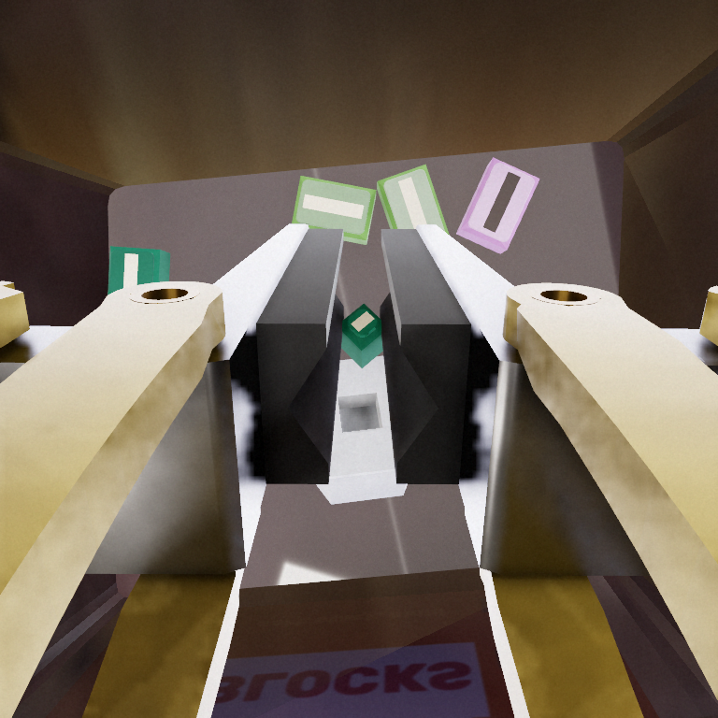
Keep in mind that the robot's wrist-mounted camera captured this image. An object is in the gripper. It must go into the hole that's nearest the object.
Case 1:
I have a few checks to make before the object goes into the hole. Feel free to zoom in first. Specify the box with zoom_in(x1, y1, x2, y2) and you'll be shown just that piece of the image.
zoom_in(220, 260, 460, 500)
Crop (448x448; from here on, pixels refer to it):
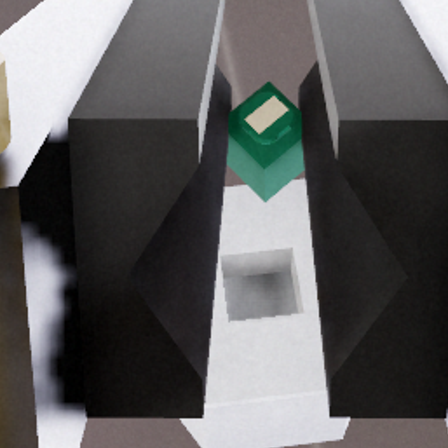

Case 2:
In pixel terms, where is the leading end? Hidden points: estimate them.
(267, 160)

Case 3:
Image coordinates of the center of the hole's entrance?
(261, 283)

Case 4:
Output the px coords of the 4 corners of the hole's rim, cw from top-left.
(219, 255), (292, 247), (304, 313), (228, 321)

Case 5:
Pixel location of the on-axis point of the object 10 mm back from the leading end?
(266, 122)

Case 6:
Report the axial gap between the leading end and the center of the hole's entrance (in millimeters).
34.1

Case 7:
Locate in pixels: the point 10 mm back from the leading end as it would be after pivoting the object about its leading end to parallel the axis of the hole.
(268, 109)

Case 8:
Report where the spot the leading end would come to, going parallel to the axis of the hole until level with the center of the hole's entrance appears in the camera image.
(263, 294)

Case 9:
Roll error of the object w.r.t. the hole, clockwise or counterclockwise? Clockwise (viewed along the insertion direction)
Counterclockwise

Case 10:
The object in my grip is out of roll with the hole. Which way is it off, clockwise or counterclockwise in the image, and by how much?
Counterclockwise, by 34.6°.

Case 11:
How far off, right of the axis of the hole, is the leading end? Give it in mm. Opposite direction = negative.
0.3

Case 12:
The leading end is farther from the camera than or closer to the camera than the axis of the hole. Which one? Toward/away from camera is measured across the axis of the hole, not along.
Closer

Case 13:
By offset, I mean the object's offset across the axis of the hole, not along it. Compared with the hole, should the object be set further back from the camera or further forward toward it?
Further back

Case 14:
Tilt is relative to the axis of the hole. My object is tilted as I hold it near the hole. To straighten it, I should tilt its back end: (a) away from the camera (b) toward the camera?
a

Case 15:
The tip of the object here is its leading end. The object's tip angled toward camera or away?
away
